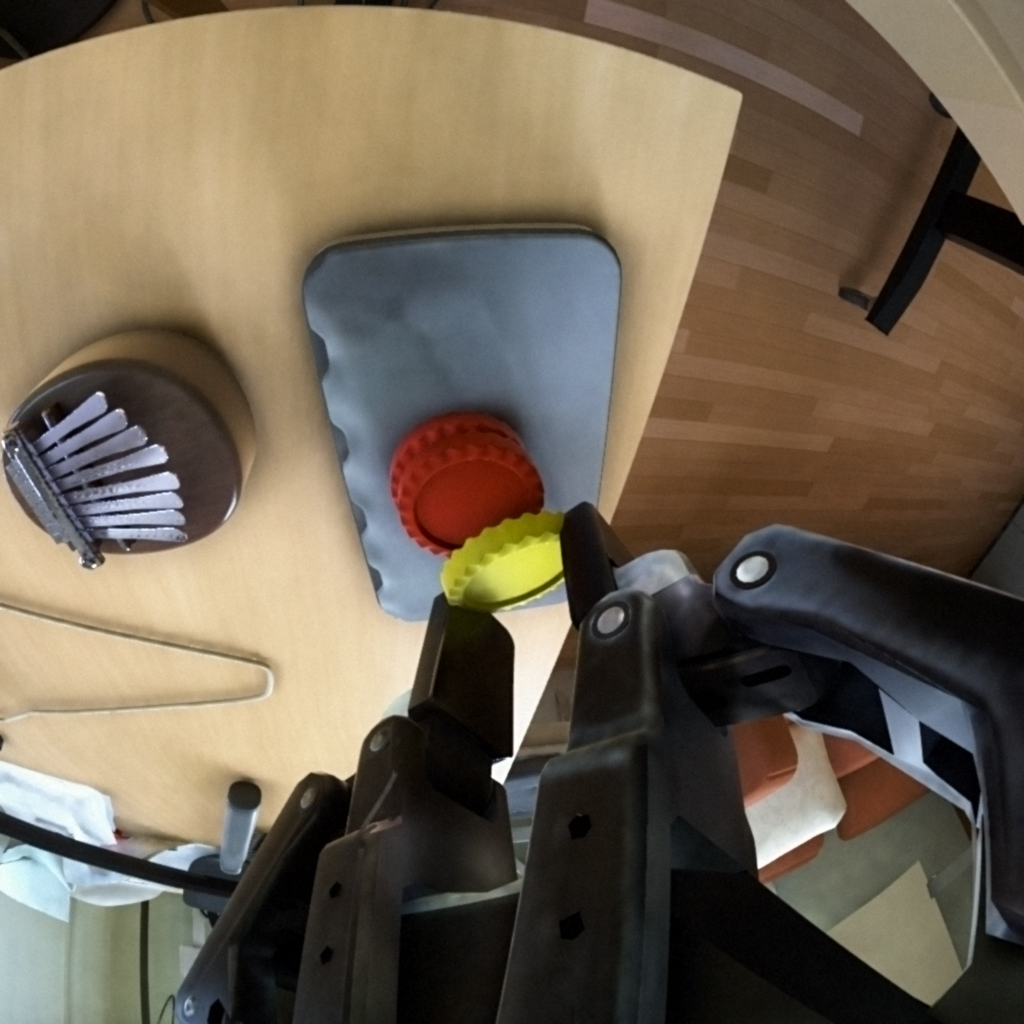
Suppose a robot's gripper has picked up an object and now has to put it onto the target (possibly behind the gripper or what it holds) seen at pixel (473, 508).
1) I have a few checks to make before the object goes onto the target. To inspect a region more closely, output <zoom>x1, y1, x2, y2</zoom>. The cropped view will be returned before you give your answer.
<zoom>250, 250, 640, 640</zoom>
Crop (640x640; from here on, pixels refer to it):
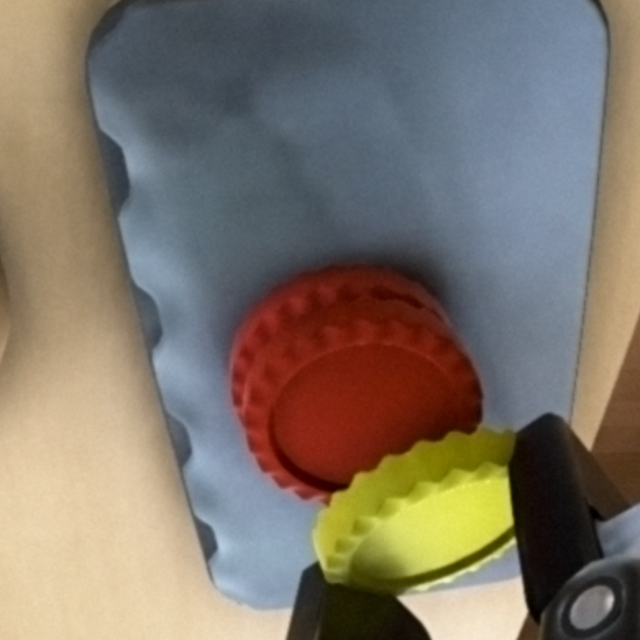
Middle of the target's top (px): (366, 424)
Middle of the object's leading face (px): (428, 500)
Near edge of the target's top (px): (341, 325)
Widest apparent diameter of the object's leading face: 243 px
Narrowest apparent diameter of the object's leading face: 106 px
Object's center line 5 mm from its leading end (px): (442, 532)
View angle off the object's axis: 65°
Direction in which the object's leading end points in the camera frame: [-0.36, -0.79, 0.50]
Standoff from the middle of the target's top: 8.2 mm
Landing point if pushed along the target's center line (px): (417, 458)

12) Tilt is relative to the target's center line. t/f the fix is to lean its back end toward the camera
true

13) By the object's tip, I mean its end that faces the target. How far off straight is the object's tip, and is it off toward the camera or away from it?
17°, toward the camera

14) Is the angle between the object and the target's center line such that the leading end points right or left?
Left

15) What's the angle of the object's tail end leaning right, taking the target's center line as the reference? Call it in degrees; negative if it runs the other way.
9

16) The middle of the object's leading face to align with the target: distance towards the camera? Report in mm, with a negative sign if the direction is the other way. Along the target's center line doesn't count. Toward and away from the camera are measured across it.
8.1

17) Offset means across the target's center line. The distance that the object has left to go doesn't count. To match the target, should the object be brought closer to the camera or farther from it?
Closer
